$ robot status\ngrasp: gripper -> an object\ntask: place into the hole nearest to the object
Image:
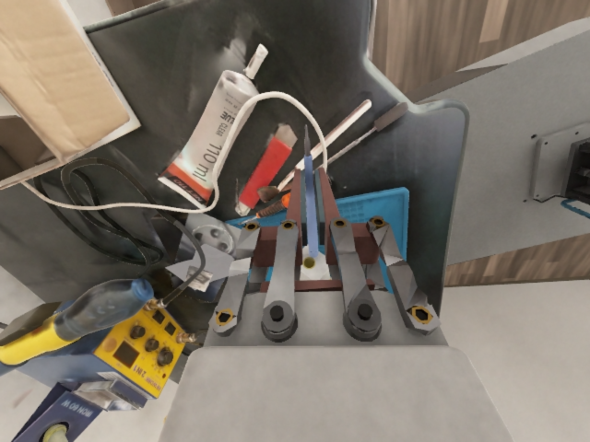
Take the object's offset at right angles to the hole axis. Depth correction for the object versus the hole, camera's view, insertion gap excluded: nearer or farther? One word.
nearer
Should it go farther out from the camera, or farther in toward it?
Farther in toward the camera, 8.1 mm.
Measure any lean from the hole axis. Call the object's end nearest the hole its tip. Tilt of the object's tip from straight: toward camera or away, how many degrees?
Toward, 8°
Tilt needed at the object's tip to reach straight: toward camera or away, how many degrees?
Away, 8°
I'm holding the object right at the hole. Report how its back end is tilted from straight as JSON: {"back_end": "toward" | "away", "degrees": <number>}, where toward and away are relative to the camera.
{"back_end": "away", "degrees": 8}
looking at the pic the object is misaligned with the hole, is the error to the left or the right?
to the right
